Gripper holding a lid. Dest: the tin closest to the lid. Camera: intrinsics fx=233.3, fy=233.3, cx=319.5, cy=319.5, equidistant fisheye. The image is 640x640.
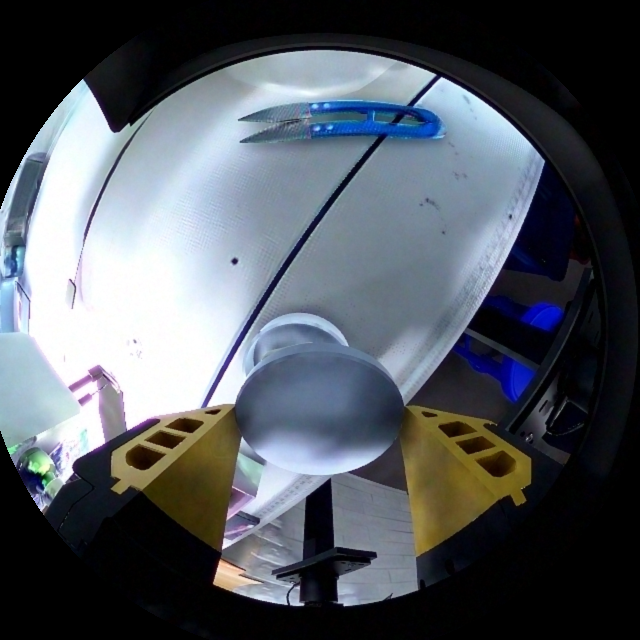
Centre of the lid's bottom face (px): (319,416)
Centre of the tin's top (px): (297,376)
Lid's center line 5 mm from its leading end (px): (319,424)
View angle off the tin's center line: 27°
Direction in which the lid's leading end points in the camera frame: [0.00, -0.32, 0.95]
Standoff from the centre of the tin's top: 36.9 mm
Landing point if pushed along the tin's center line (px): (319,377)
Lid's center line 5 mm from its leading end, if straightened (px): (319,423)

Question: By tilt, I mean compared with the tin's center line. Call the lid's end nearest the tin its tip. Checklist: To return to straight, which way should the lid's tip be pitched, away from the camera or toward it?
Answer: The tip should be pitched 5° away from the camera.
